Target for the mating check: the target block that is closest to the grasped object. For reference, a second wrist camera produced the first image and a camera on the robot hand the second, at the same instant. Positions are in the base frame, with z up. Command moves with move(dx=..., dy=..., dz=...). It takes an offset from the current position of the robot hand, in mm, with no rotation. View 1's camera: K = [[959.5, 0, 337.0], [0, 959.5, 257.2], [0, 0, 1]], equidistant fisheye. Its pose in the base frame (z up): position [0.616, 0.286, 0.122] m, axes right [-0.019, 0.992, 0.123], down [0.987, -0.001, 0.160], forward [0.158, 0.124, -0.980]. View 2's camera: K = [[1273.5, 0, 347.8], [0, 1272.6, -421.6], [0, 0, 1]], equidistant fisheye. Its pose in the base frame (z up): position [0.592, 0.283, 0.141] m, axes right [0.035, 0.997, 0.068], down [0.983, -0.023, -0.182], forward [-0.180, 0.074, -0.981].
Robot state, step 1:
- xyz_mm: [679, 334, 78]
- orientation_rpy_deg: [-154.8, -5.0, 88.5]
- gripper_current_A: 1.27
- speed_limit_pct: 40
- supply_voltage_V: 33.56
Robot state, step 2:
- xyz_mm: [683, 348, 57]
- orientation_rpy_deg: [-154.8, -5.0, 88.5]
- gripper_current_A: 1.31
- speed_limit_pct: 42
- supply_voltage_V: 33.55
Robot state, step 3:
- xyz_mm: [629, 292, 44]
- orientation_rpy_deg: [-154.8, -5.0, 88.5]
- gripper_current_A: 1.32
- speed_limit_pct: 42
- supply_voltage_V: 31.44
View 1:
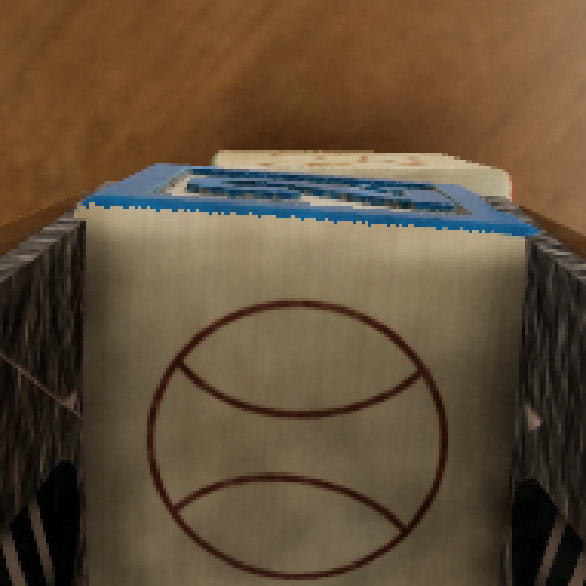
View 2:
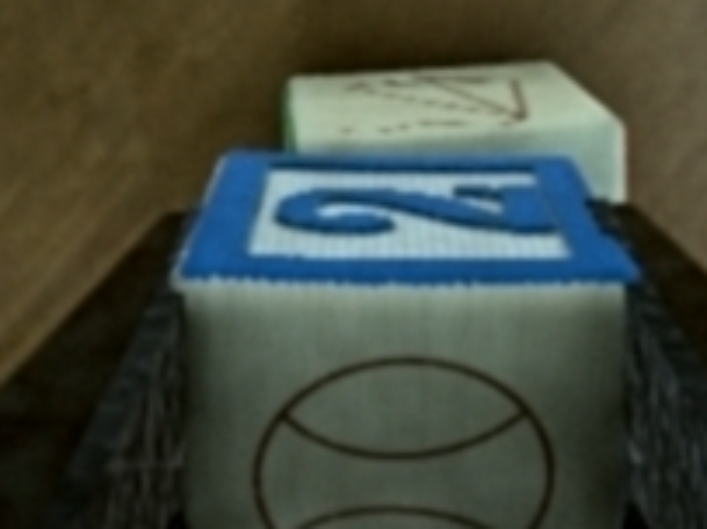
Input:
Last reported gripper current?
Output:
1.32 A
